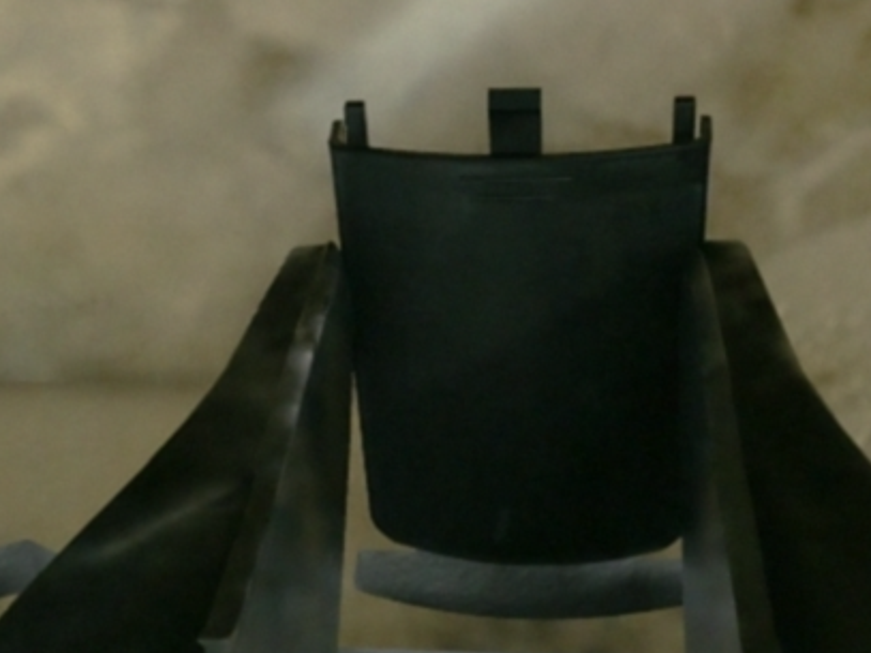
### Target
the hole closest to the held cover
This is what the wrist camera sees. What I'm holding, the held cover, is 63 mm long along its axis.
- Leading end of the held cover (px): (527, 548)
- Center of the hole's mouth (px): (524, 586)
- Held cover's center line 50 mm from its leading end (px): (517, 194)
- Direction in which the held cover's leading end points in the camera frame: [0.09, 0.77, 0.63]
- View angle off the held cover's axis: 46 degrees
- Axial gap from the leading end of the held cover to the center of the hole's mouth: 4.6 mm
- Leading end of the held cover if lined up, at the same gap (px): (524, 556)
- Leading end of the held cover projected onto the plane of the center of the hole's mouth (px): (528, 578)
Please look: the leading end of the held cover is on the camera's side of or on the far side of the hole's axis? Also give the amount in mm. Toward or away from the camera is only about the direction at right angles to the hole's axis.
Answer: Far side, 1.5 mm
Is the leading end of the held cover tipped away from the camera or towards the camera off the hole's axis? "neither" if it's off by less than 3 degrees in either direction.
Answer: Away
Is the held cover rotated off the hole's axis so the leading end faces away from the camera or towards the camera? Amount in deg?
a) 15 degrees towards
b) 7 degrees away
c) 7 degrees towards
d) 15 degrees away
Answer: b
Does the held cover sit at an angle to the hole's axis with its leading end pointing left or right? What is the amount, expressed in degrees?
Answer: Right, 1 degree
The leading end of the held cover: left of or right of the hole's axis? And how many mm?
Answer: Right, 0.4 mm
